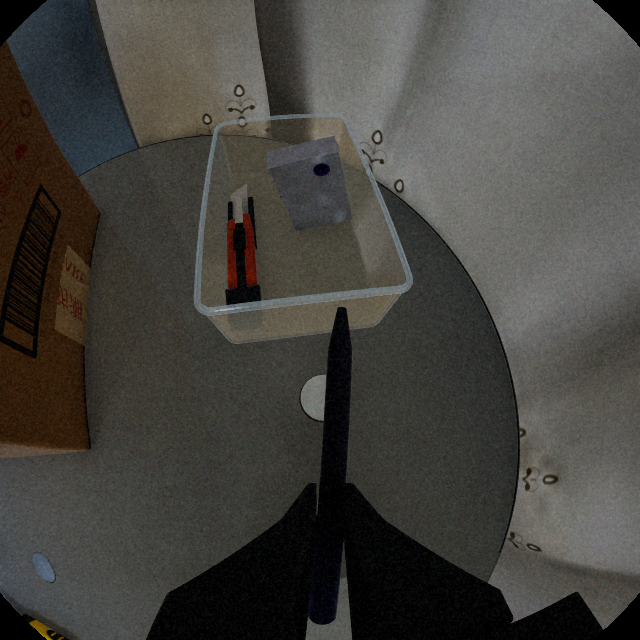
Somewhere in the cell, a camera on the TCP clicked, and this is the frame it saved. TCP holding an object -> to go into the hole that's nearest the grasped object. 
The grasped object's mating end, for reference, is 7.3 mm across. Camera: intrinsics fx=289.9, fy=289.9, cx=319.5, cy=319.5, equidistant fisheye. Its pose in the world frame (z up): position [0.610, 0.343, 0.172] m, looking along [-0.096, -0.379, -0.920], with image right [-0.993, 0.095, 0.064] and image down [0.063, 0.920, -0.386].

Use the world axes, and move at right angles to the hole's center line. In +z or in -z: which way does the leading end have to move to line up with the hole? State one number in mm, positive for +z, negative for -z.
-1.6
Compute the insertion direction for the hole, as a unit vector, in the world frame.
[0.00, -1.00, 0.00]
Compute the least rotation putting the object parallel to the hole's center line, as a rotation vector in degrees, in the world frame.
[2, 0, 9]
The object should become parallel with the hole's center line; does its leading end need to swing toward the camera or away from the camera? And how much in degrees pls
0°
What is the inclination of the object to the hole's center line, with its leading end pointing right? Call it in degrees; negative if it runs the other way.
9
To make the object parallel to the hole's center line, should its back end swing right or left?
right
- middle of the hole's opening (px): [321, 169]
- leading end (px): [341, 306]
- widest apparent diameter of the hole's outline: 15 px
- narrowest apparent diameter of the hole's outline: 11 px
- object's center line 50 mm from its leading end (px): [336, 428]
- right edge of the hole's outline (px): [328, 168]
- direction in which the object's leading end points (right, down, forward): [0.06, -0.93, 0.36]
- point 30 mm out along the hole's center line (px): [326, 203]
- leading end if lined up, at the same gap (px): [342, 308]
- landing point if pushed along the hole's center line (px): [320, 167]
